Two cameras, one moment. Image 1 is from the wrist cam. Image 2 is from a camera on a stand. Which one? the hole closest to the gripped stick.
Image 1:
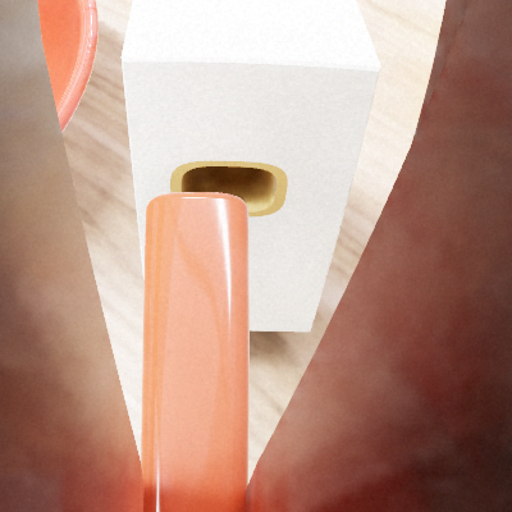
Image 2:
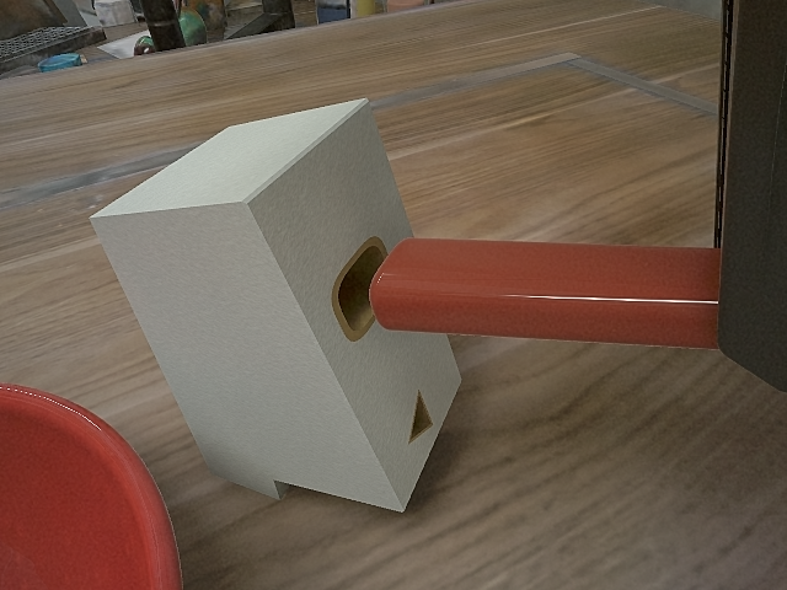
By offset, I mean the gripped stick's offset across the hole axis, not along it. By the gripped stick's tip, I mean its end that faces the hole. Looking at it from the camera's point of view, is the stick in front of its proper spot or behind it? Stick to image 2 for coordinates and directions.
front
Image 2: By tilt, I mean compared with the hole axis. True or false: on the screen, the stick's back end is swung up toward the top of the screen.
False
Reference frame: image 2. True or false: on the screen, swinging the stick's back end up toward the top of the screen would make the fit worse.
False
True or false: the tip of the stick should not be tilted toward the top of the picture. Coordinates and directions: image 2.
True
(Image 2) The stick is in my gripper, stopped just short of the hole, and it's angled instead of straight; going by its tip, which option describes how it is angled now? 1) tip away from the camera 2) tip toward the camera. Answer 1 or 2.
2
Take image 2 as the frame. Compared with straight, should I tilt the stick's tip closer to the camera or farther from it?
Farther from the camera.
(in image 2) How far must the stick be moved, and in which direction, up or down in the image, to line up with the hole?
1 mm down
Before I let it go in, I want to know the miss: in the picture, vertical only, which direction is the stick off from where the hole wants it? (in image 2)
Up
